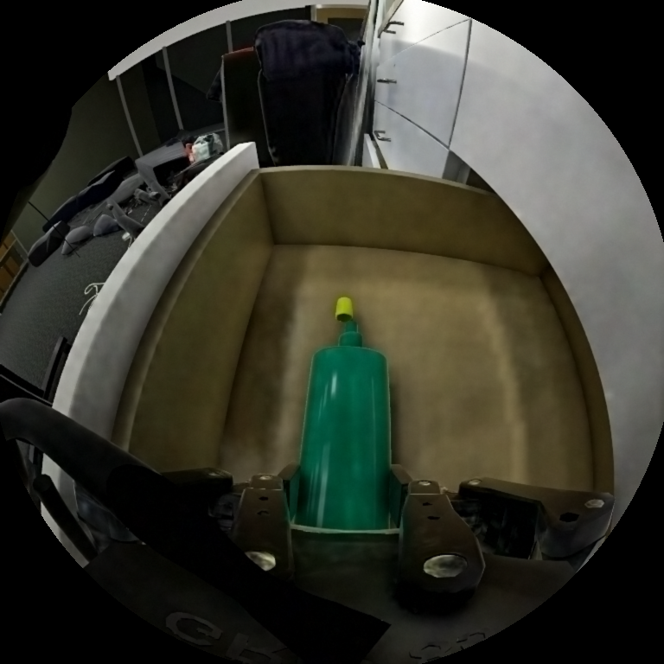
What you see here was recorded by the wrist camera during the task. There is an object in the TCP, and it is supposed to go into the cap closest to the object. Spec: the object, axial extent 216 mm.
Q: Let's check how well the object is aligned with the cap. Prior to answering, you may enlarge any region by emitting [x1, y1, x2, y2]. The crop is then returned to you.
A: [310, 270, 410, 370]
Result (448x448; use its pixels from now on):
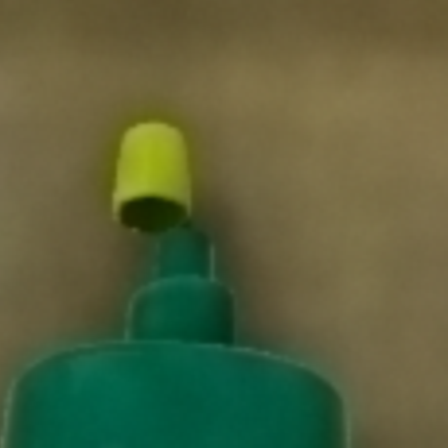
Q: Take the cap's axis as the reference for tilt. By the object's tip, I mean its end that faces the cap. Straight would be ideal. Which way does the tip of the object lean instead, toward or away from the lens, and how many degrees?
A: Away from the lens, 7°
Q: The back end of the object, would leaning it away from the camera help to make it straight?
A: Yes
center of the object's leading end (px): (184, 245)
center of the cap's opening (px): (151, 215)
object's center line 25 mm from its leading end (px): (180, 384)
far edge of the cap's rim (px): (152, 232)
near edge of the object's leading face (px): (184, 227)
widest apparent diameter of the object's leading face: 57 px
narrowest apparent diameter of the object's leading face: 35 px
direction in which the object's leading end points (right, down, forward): [0.06, -0.80, 0.60]
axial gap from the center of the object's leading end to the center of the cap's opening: 3.2 mm
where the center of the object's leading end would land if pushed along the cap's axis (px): (184, 228)
